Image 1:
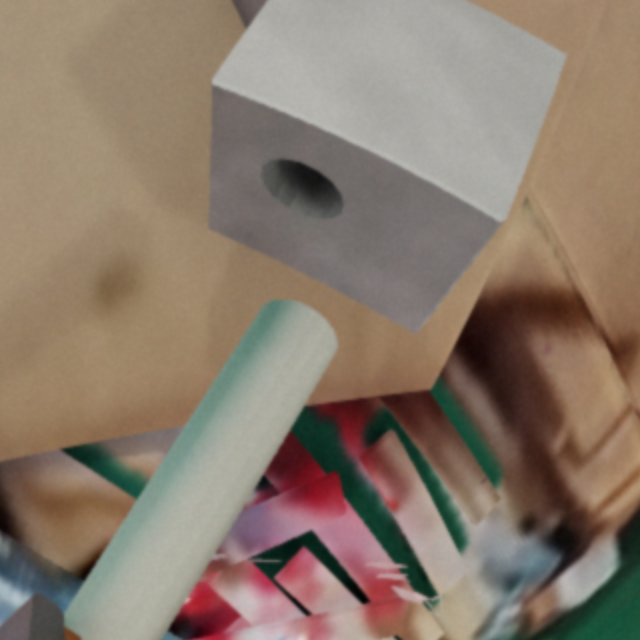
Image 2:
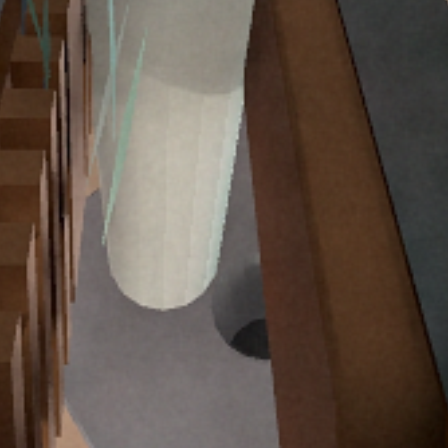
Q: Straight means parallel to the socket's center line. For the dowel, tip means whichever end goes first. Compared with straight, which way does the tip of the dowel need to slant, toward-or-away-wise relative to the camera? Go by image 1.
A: Toward the camera
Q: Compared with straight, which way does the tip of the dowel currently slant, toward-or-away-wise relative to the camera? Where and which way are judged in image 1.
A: Away from the camera
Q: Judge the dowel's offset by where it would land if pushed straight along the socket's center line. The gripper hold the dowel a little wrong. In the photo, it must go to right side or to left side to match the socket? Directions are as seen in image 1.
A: Left side
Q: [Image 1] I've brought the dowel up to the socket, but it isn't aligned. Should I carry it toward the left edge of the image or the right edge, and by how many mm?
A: The left edge, 8.0 mm
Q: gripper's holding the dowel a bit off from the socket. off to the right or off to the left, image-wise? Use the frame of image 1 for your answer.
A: to the right
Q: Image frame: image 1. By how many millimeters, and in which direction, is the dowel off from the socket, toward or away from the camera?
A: 4.4 mm away from the camera
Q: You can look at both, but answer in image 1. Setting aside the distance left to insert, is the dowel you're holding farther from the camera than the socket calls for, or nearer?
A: Farther
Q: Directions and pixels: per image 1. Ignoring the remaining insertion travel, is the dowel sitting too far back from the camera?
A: Yes.
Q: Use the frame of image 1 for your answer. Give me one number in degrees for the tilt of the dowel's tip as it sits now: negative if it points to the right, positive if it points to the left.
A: -4°
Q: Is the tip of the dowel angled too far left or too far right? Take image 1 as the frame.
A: Too far right
